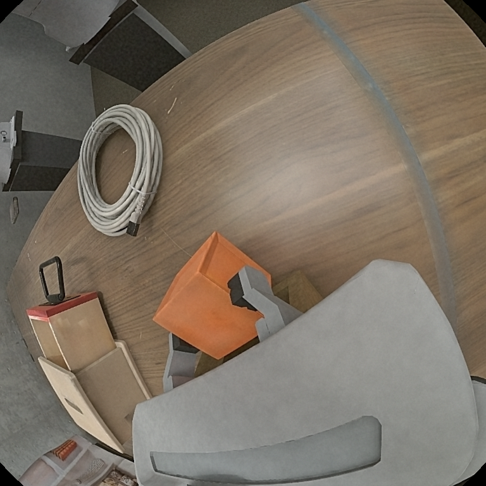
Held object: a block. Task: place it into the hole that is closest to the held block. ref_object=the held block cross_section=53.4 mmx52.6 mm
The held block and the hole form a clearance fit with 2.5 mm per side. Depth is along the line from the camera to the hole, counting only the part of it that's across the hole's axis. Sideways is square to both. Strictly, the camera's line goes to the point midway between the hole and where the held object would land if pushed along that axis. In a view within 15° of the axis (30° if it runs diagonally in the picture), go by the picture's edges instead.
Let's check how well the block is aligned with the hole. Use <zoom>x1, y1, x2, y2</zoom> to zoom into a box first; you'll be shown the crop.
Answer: <zoom>170, 200, 390, 420</zoom>
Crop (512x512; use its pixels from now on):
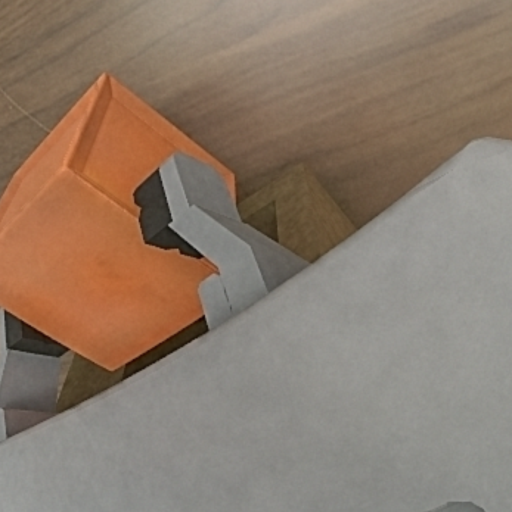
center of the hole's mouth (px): (201, 295)
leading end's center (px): (176, 272)
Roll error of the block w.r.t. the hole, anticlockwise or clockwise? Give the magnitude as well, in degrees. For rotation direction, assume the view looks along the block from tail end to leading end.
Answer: clockwise, 1°
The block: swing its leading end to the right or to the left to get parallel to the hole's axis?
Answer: left
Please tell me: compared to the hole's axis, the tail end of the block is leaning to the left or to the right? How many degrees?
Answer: left, 9°
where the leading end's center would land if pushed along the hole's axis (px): (198, 293)
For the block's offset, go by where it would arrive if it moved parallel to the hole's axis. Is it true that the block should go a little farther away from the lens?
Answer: No
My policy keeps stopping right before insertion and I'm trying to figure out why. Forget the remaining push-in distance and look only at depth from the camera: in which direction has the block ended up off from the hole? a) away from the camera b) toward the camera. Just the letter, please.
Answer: a
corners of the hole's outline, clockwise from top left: (148, 276), (274, 199), (284, 320), (117, 395)
